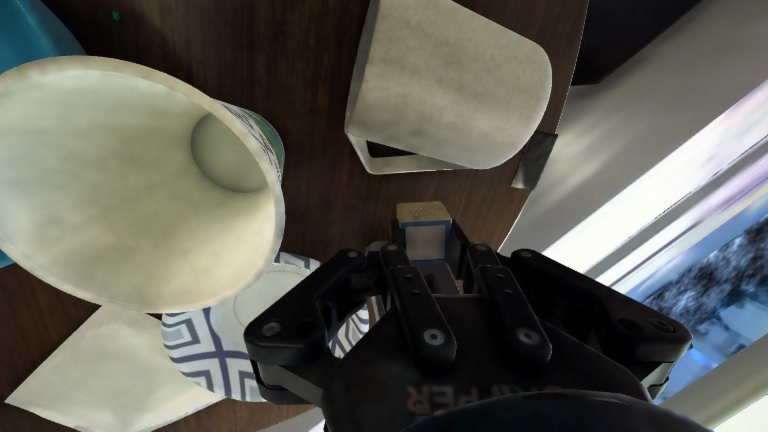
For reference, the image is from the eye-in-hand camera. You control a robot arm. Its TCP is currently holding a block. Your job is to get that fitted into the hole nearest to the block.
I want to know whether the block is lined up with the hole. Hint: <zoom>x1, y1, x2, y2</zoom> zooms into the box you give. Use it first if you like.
<zoom>340, 160, 540, 360</zoom>
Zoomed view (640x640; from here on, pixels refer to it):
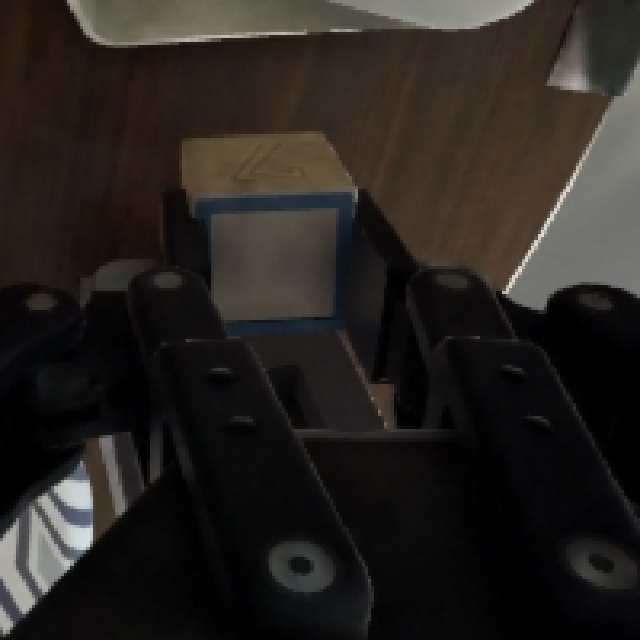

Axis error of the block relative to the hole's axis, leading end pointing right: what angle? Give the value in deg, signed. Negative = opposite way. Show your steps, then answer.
Leading end at [261, 296]
30 mm back along its center line: [264, 161]
If it were straight, that would be at [268, 184]
The difference has a component of 5.5 px left
At about 5.38 px/mm, that's 5.5 / 5.38 = 1.0 mm
Its tail end leans asin(1.0 / 30) = 2° that way, so its leading end points right
So: 2

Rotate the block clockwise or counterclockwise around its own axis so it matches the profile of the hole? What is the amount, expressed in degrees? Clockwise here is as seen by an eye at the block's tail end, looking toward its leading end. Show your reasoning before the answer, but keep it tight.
Across its leading end, its midline runs from [188, 300] to [334, 292]
Matched to the hole, that would run from [190, 306] to [330, 286]
So it's rolled about 9° clockwise
So: 9° counterclockwise

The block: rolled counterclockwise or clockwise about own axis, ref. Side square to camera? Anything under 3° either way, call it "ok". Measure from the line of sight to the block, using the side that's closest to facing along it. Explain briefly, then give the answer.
Across its leading end, its midline runs from [188, 300] to [334, 292]
Square to the camera, that would run from [188, 293] to [336, 299]
So it's rolled about 10° counterclockwise
So: Counterclockwise

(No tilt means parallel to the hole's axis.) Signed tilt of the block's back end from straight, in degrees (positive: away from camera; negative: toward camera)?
+16°

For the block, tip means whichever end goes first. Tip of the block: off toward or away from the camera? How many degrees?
Toward, 16°

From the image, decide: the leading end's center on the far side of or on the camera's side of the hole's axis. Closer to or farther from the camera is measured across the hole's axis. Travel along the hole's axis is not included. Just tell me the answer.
Far side

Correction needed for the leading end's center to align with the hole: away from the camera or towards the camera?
Towards

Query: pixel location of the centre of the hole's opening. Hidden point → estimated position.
[249, 439]

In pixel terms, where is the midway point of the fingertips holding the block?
[260, 227]

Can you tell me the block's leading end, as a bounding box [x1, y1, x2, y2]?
[183, 257, 353, 342]

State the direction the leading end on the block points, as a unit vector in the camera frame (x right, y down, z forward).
[0.04, 0.92, 0.40]

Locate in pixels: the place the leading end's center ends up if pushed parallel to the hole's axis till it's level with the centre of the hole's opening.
[257, 367]
